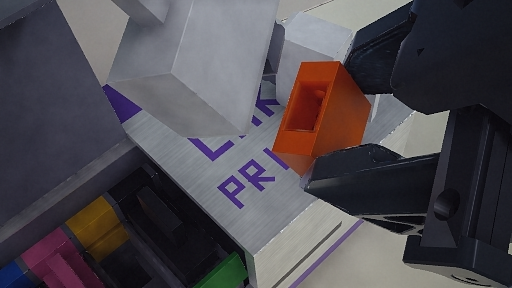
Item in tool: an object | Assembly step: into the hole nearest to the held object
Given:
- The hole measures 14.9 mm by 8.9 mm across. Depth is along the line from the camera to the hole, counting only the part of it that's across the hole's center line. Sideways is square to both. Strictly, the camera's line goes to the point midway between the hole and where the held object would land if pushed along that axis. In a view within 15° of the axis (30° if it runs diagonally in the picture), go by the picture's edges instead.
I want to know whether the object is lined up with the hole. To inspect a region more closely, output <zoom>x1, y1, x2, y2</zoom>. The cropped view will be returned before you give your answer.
<zoom>180, 0, 400, 220</zoom>
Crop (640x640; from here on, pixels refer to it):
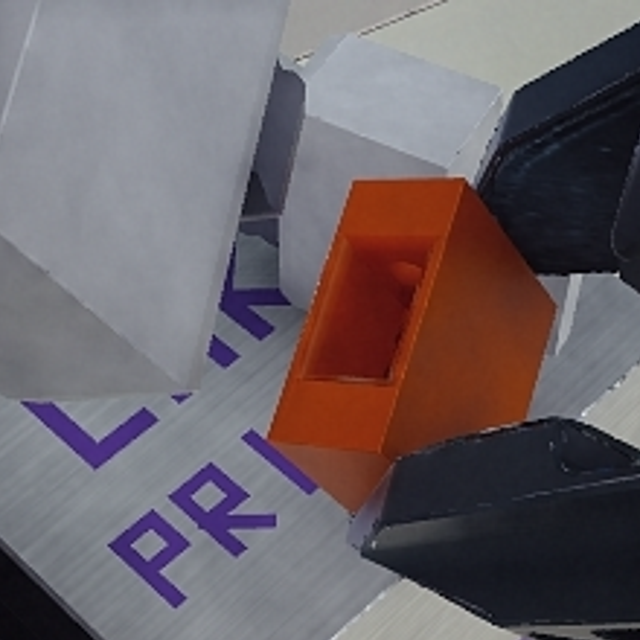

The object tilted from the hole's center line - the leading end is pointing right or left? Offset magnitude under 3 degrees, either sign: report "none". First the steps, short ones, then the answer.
Leading end at [270, 169]
20 mm back along its center line: [152, 38]
If it were straight, that would be at [150, 40]
The difference has a component of 2.2 px right
At about 12.11 px/mm, that's 2.2 / 12.11 = 0.2 mm
Its tail end leans asin(0.2 / 20) = 1° that way, so its leading end points left
So: none

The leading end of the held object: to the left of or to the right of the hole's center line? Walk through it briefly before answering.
Leading end at [270, 169], hole at [367, 307]
Gap along the axis ≈ 24.1 mm
Pushed straight in, it lands at [387, 293]
Its miss has a component of 24.0 px right
Scale that way ≈ 9.67 px/mm
Offset = 24.0 / 9.67 = 2.5 mm
So: Right

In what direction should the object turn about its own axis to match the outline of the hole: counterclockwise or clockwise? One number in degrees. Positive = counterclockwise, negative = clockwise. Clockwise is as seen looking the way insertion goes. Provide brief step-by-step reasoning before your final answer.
Across its leading end, its midline runs from [241, 173] to [301, 164]
Matched to the hole, that would run from [242, 170] to [299, 168]
So it's rolled about 7° counterclockwise
So: -7
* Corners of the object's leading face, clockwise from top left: [254, 118], [313, 108], [288, 223], [227, 231]
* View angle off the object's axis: 47 degrees
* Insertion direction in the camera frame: [0.52, 0.42, 0.74]
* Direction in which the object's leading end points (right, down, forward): [0.52, 0.43, 0.74]
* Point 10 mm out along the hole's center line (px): [321, 260]
